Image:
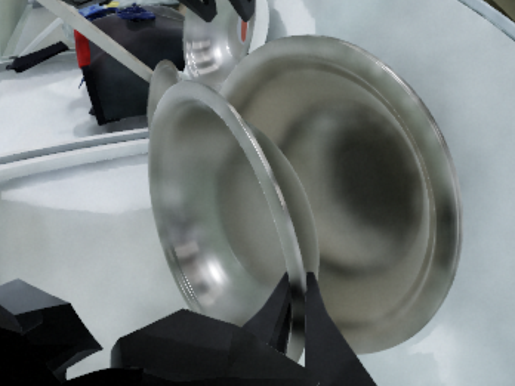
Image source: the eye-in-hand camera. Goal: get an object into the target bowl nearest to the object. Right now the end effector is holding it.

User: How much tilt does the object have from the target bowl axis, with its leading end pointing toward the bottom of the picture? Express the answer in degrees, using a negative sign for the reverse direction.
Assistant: 0
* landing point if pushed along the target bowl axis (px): [263, 217]

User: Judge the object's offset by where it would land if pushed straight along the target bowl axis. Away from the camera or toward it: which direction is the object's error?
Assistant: Away from the camera.

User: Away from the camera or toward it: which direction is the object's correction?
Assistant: Toward the camera.
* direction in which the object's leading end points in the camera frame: [0.75, -0.17, 0.64]
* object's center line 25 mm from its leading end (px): [231, 228]
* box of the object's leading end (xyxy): [218, 141, 315, 290]
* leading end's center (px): [257, 219]
